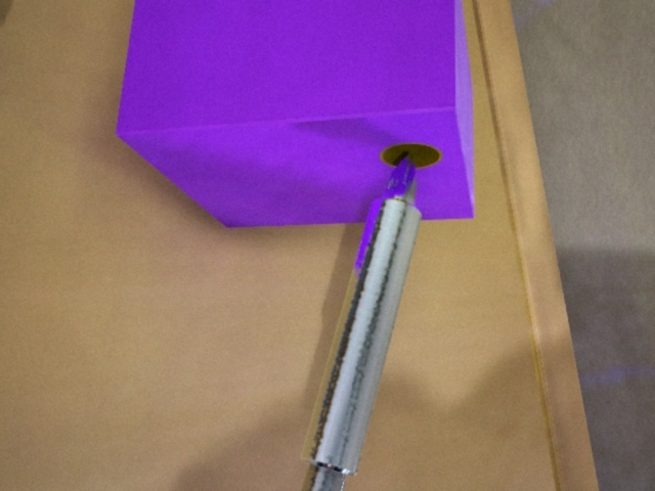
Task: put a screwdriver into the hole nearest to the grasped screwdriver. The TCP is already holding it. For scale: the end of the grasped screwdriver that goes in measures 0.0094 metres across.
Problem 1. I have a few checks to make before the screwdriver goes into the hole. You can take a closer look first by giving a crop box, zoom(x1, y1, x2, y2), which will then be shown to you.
zoom(300, 90, 510, 300)
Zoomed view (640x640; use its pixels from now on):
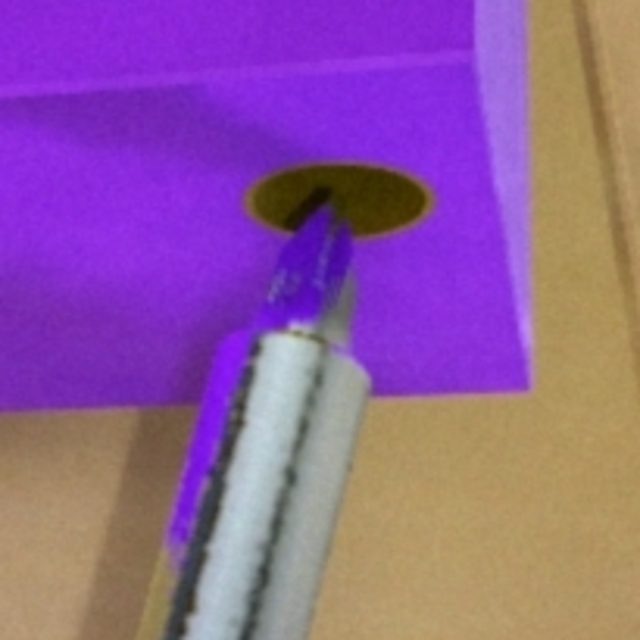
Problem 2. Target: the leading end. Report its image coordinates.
(338, 199)
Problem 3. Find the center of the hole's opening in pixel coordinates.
(338, 202)
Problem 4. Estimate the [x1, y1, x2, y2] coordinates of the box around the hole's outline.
[252, 165, 426, 236]
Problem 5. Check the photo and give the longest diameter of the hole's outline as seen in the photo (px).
174 px
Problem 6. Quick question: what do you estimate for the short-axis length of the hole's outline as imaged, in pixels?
71 px
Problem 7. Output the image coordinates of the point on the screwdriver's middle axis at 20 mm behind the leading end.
(260, 498)
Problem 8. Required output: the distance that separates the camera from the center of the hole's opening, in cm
13.7 cm
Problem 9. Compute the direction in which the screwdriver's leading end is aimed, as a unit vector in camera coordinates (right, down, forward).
[0.26, -0.91, 0.33]
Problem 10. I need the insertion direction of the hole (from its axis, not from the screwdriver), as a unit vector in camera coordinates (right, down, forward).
[0.05, -0.96, 0.29]
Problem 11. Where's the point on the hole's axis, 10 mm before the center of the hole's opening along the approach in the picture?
(336, 352)
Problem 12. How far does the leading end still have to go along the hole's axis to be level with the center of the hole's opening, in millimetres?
1 mm
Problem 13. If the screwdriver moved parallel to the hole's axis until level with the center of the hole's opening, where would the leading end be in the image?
(339, 179)
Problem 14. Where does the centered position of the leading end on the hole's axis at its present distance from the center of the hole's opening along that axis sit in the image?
(338, 222)
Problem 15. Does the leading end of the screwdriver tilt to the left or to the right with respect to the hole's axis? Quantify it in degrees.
Right, 12°
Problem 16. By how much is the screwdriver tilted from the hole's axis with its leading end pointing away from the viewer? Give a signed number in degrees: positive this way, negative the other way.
4
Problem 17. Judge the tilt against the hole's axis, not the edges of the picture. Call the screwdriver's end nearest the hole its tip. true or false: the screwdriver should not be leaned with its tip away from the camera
true
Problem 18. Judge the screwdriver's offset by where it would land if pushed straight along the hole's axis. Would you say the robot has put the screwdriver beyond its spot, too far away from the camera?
No
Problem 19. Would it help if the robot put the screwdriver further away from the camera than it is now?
Yes
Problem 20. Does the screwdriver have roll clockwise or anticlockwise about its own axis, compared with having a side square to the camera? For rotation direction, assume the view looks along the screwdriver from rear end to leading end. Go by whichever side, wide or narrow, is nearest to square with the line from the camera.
Anticlockwise
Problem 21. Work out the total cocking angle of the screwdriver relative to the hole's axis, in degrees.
13°
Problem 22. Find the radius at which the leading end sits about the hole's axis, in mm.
3 mm
